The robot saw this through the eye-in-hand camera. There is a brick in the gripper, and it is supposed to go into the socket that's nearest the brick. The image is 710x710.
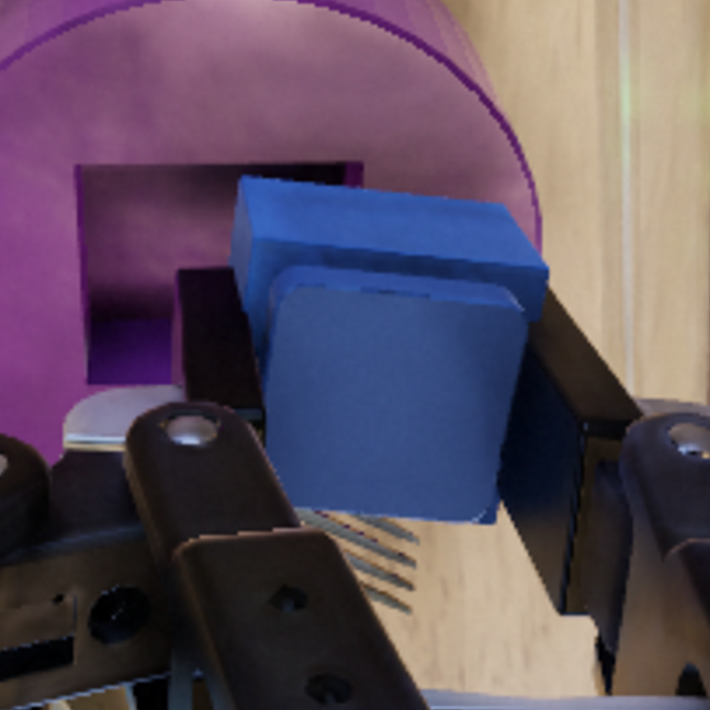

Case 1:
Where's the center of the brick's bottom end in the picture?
(352, 311)
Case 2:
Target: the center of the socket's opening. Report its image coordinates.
(217, 279)
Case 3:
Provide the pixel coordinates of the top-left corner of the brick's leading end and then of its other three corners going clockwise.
(239, 175), (506, 201), (457, 438), (206, 414)
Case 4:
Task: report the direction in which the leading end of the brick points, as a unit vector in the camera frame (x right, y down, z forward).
[0.02, -0.31, 0.95]
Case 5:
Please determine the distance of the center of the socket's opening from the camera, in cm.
18.5 cm
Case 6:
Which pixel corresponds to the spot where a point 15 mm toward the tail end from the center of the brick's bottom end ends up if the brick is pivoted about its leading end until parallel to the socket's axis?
(369, 393)
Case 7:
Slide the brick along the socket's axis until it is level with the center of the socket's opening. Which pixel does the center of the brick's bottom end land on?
(341, 257)
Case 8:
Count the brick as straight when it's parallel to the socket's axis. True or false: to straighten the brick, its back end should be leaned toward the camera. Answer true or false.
false
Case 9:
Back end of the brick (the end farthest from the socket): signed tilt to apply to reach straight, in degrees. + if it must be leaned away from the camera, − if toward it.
12°
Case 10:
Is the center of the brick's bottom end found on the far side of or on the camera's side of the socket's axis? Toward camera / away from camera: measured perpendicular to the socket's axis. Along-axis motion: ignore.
camera's side
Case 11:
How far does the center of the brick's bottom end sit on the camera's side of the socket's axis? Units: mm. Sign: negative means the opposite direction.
1
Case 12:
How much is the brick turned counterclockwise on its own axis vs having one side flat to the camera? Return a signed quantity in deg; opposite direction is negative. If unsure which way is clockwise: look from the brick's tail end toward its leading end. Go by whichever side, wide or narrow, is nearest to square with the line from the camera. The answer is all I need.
-27
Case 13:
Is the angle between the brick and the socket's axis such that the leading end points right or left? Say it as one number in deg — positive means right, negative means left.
-3
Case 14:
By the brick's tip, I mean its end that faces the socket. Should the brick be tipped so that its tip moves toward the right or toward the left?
Its tip should move toward the right.
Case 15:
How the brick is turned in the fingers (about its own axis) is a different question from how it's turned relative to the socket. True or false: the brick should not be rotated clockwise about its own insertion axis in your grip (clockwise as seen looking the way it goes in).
True
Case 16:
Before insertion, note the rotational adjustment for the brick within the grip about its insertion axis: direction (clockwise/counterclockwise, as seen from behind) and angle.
Counterclockwise, 5°
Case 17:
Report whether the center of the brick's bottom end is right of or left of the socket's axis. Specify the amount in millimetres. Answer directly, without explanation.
16 mm right
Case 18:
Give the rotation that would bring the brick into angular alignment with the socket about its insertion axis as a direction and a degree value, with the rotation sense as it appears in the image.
anticlockwise 8 deg
